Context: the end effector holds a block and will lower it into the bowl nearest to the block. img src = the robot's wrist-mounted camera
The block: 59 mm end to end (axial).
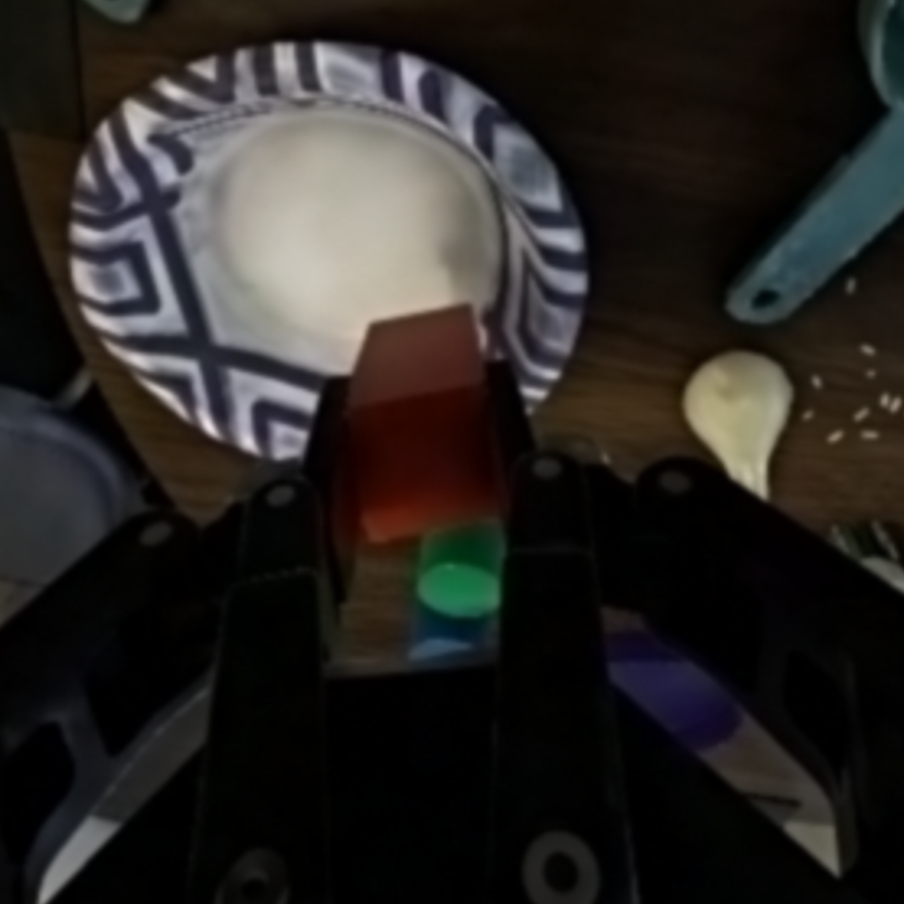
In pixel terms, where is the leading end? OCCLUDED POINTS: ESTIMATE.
(430, 361)

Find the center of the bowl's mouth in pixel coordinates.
(324, 298)

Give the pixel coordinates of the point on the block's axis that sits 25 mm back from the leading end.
(428, 396)

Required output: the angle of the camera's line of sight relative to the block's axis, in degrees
21°

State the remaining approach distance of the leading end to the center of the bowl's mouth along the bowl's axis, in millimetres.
12.8 mm

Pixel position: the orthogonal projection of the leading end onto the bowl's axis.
(313, 325)

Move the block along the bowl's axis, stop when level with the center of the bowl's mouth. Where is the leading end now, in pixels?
(434, 332)

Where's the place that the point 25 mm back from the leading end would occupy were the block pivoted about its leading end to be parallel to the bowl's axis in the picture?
(421, 425)

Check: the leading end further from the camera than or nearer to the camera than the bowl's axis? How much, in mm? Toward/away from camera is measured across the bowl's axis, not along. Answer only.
Further, 2.5 mm

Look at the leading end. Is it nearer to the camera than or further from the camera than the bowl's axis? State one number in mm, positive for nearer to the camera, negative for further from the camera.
-2.5

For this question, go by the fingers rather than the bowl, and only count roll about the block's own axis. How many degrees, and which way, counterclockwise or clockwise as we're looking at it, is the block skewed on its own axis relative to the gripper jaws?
7 degrees counterclockwise

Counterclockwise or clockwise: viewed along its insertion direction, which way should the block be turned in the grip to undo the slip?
It should be turned clockwise in the grip.

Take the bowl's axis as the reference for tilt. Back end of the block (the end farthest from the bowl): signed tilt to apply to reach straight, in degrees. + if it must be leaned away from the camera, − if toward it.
20°

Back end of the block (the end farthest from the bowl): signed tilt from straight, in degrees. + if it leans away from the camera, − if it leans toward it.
-20°
